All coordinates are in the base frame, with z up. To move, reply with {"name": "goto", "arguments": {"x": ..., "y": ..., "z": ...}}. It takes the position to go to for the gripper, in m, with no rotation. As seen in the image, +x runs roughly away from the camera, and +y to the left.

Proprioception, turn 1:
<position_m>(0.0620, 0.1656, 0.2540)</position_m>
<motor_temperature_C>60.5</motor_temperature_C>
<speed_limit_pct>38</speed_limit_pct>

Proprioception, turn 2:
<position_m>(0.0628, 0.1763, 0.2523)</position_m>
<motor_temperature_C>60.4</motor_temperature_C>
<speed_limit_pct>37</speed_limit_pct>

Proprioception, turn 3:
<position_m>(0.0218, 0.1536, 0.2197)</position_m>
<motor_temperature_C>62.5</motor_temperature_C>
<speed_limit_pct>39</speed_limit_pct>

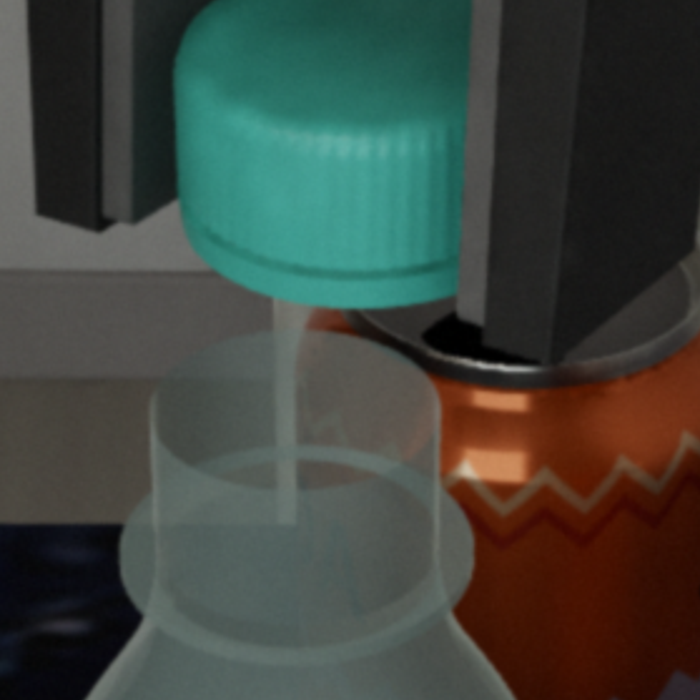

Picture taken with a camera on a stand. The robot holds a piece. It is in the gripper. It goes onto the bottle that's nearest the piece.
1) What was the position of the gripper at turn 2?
(0.0628, 0.1763, 0.2523)
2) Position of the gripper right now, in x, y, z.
(0.0218, 0.1536, 0.2197)
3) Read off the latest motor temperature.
62.5 C
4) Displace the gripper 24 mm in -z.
{"name": "goto", "arguments": {"x": 0.0218, "y": 0.1536, "z": 0.1957}}
